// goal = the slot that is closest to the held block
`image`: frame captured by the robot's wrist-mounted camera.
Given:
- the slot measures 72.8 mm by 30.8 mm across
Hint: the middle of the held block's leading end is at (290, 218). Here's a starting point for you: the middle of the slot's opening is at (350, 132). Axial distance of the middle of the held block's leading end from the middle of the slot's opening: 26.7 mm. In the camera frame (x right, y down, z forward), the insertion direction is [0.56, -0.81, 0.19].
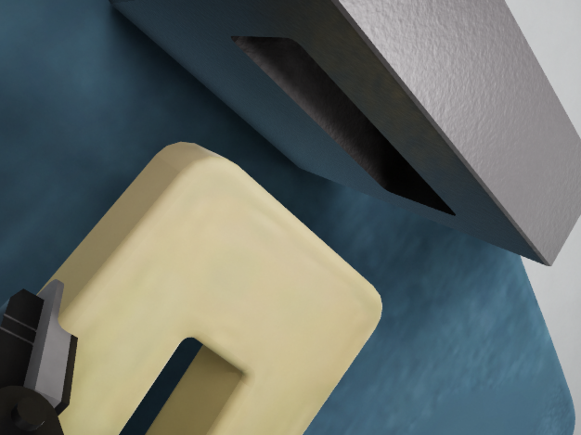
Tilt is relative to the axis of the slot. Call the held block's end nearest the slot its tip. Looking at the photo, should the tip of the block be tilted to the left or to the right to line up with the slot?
To the left.

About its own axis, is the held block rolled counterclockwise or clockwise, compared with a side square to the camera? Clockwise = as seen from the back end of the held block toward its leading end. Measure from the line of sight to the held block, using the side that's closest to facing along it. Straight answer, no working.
clockwise

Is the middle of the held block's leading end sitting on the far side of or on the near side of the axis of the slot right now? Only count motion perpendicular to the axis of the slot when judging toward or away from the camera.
far side

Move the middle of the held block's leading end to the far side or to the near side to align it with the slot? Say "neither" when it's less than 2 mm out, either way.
near side

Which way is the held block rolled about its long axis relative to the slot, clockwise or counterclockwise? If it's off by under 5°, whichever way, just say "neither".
counterclockwise

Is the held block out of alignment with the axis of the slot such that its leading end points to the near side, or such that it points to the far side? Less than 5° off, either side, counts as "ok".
ok

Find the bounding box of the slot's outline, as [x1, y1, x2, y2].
[227, 35, 459, 217]

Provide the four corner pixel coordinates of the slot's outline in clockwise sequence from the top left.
(227, 35), (293, 37), (459, 217), (385, 190)

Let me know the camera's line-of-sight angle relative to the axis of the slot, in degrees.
75°

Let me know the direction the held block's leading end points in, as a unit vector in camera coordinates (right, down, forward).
[0.61, -0.76, 0.20]

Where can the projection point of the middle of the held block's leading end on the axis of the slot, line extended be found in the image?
(292, 216)

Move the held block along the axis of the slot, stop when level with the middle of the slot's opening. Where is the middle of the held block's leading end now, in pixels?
(344, 140)

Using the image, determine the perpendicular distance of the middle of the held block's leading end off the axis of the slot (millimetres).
10.4 mm
